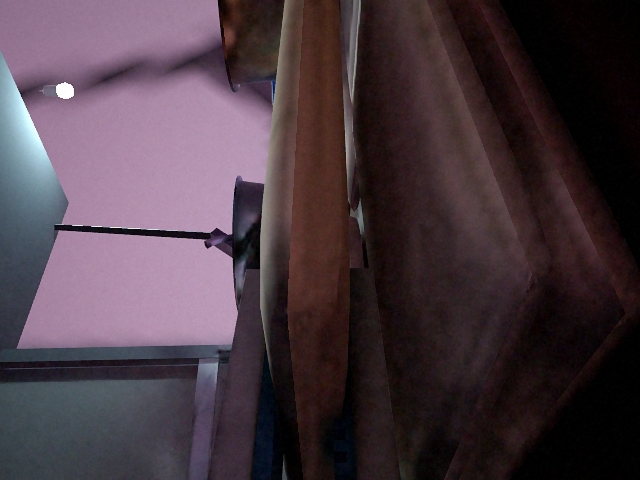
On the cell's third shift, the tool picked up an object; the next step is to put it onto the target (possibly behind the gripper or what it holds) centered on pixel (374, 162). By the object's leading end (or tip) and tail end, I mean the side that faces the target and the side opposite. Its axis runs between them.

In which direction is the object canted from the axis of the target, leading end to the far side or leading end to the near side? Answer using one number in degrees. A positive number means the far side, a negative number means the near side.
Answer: -3

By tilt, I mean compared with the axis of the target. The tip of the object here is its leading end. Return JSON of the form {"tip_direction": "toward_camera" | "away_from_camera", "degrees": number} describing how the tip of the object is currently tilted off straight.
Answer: {"tip_direction": "toward_camera", "degrees": 3}

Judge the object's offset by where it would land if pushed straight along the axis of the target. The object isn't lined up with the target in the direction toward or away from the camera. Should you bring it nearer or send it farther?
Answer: Nearer

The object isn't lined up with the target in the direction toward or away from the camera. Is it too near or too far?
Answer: Too far

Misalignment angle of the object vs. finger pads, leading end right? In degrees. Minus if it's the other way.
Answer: 90

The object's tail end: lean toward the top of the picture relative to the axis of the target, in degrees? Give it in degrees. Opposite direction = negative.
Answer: 0

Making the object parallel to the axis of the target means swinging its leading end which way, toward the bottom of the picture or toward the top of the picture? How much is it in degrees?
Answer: 0°
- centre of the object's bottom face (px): (340, 165)
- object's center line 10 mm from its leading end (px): (307, 165)
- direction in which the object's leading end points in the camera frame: [1.00, -0.01, -0.01]
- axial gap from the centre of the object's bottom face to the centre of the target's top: 10 mm
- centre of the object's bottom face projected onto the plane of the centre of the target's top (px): (372, 165)
